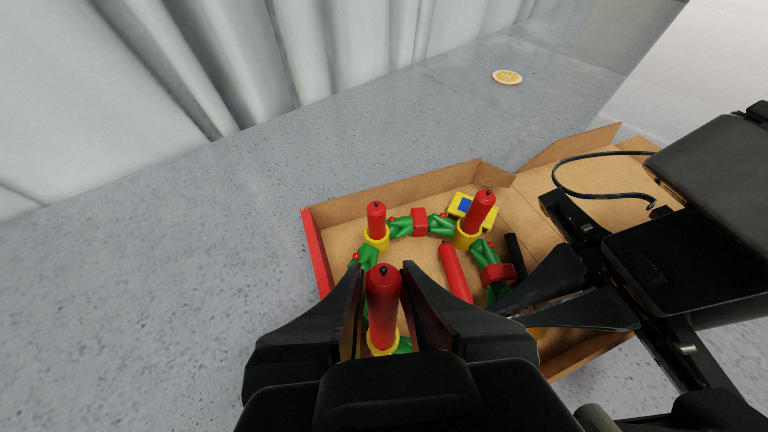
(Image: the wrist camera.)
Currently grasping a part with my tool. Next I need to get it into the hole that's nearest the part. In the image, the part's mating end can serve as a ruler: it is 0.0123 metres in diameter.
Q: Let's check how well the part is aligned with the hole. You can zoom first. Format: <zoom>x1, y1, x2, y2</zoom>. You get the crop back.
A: <zoom>330, 300, 430, 400</zoom>
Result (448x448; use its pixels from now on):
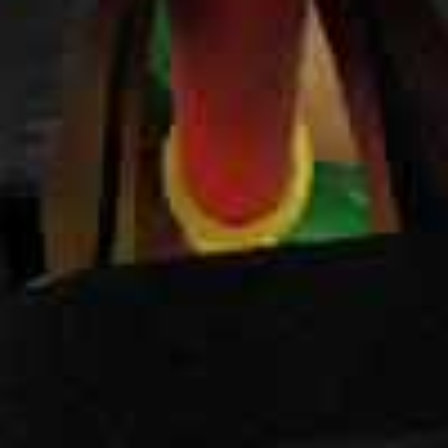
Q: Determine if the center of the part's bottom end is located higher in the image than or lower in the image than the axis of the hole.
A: Lower
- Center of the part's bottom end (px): x=234, y=186
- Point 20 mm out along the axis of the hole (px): x=237, y=139
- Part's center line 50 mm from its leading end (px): x=237, y=25
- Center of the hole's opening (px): x=237, y=161
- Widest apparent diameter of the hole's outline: 129 px
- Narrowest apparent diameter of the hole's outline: 116 px
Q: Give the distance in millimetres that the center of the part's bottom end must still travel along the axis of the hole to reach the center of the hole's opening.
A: Unclear from nearly end-on: roughly 6 to 26 mm. A side view would help.
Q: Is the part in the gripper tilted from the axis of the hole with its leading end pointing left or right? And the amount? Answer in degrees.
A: Left, 0.1 degrees
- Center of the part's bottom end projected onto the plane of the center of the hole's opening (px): x=234, y=196
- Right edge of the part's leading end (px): x=275, y=186
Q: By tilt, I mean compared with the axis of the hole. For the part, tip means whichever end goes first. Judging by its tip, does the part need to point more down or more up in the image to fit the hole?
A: up
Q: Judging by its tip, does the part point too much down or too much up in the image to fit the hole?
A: down
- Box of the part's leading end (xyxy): [193, 143, 275, 230]
